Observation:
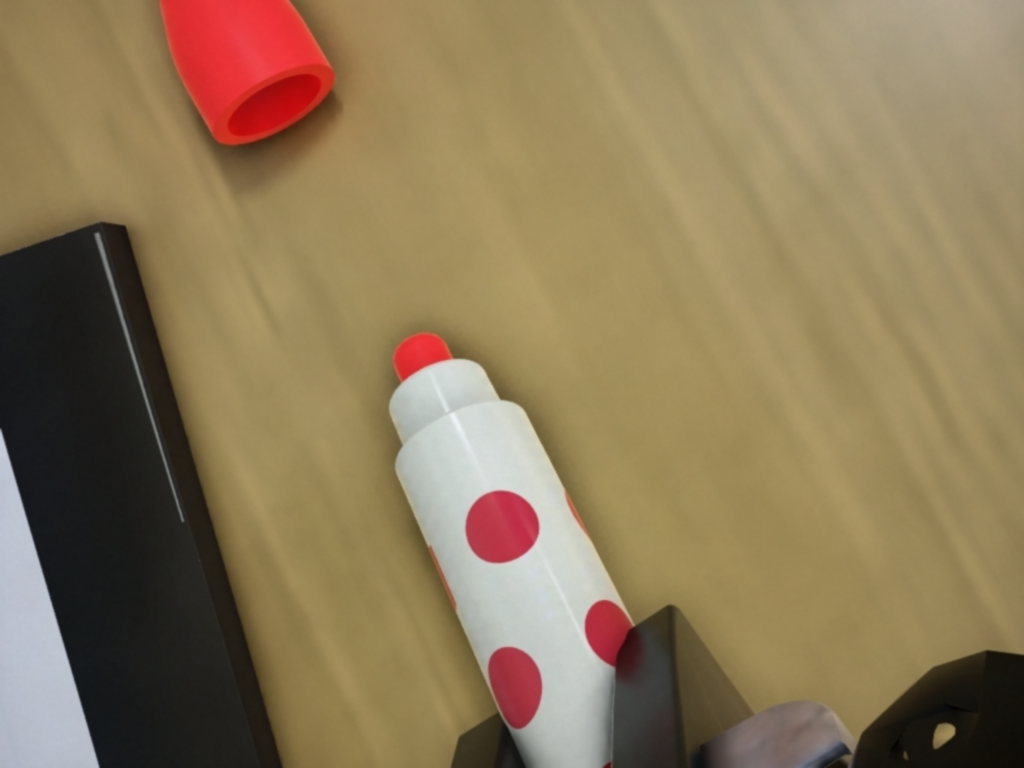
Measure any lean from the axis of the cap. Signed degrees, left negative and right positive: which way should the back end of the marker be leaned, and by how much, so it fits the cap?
+4°

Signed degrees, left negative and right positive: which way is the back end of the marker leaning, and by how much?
-4°

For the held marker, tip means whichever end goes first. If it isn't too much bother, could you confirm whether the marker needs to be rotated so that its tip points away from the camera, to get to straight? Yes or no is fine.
No
